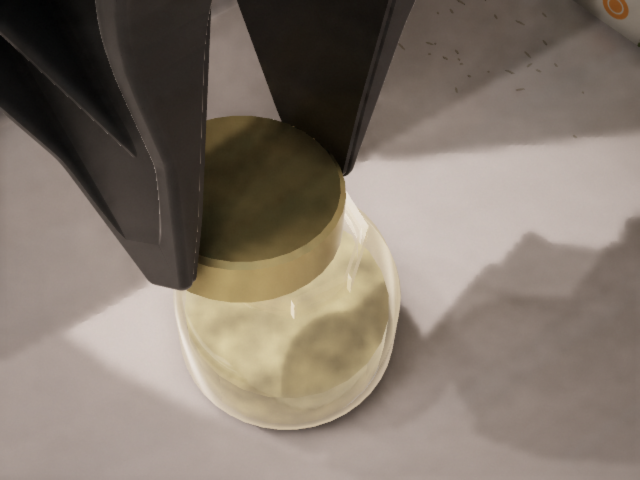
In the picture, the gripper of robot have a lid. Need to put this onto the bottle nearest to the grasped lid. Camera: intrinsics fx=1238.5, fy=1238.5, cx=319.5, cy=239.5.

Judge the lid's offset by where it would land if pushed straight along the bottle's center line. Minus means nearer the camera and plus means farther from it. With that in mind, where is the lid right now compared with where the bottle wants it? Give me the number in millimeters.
-4 mm
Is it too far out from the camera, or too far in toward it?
Too far in toward the camera, 4 mm.
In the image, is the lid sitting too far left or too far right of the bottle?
Left
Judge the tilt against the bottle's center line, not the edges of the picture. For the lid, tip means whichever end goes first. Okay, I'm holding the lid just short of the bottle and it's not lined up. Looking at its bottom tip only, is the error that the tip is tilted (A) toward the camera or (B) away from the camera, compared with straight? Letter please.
A
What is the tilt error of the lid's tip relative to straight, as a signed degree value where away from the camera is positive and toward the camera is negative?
-11°
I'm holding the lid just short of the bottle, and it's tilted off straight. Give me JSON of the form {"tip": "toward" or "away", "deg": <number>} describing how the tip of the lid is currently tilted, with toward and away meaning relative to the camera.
{"tip": "toward", "deg": 11}
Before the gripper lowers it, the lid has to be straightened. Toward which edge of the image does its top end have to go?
Left
